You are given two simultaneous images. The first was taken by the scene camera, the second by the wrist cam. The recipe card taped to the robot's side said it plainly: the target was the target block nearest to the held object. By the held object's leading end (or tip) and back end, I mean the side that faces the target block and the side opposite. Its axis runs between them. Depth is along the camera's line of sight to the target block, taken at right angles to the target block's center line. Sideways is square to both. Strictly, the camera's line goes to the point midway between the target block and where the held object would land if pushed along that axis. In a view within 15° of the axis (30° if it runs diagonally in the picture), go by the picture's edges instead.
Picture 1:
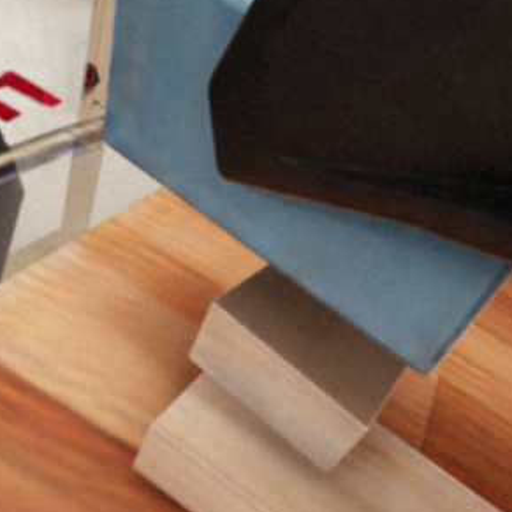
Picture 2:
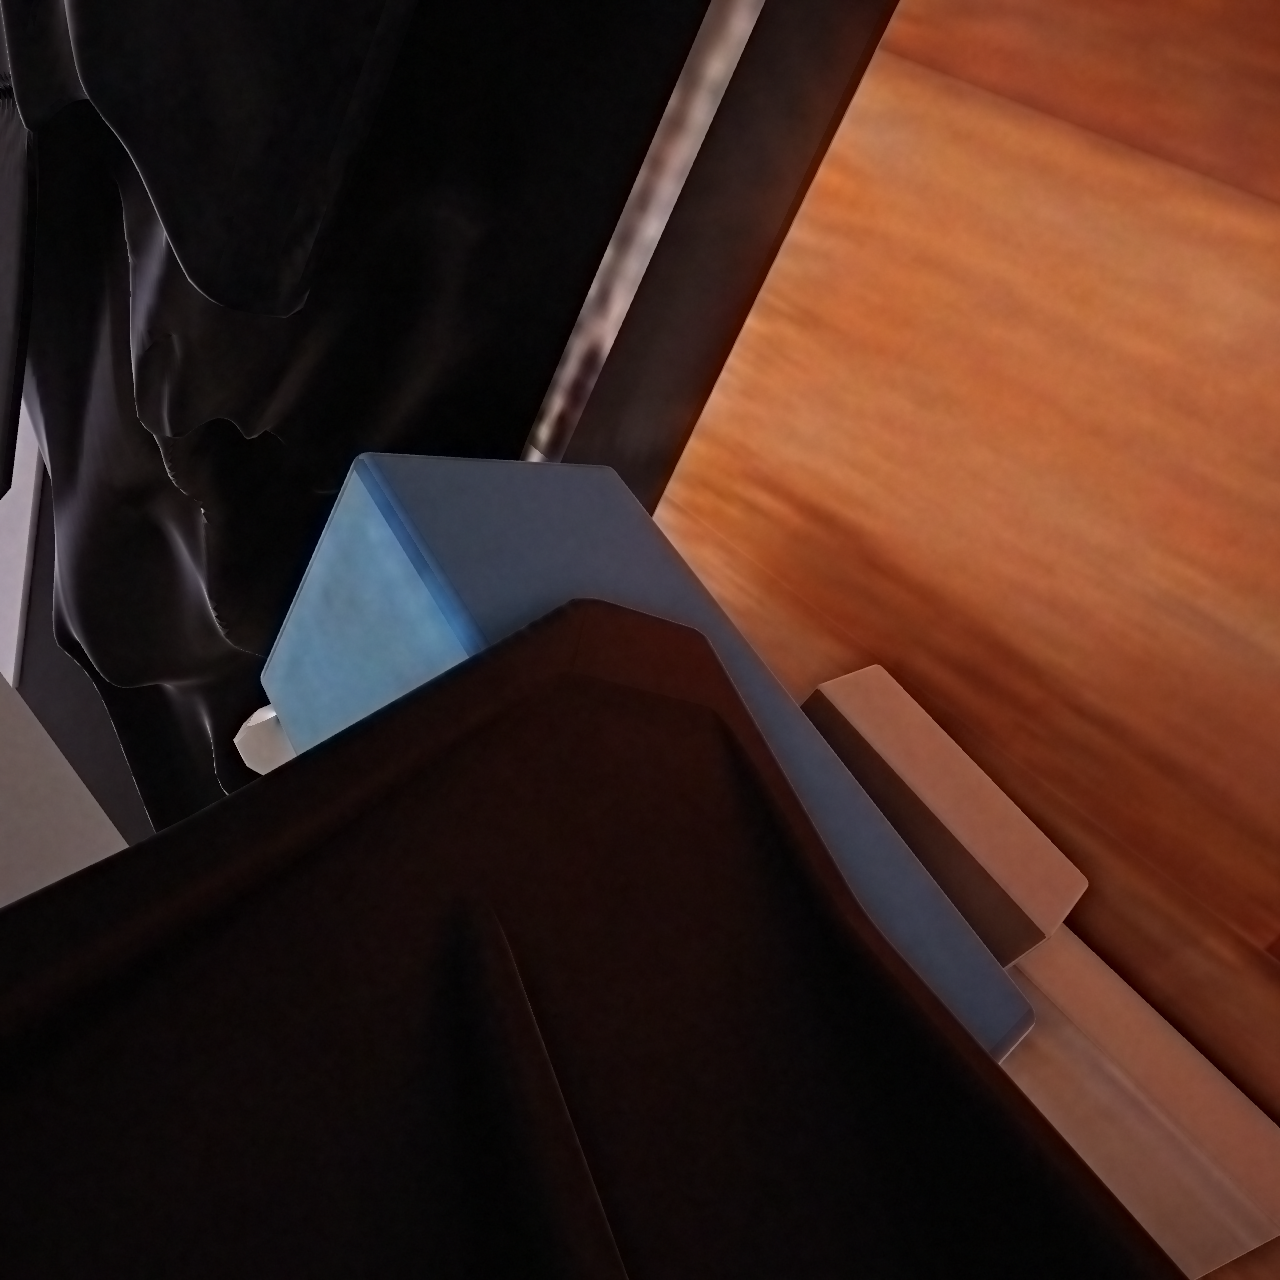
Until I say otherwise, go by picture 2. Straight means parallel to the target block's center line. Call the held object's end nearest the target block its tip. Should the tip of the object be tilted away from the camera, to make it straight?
Yes
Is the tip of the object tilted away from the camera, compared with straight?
No
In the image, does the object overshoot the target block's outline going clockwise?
Yes.
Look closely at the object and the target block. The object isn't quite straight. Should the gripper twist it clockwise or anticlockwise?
anticlockwise
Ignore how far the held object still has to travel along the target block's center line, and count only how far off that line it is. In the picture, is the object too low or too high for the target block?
It's too high in the picture.
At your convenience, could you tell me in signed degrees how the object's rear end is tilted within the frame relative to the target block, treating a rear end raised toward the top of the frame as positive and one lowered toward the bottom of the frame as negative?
+4°
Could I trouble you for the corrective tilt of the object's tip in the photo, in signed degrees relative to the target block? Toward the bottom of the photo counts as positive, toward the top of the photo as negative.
-4°
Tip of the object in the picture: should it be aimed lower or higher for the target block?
higher
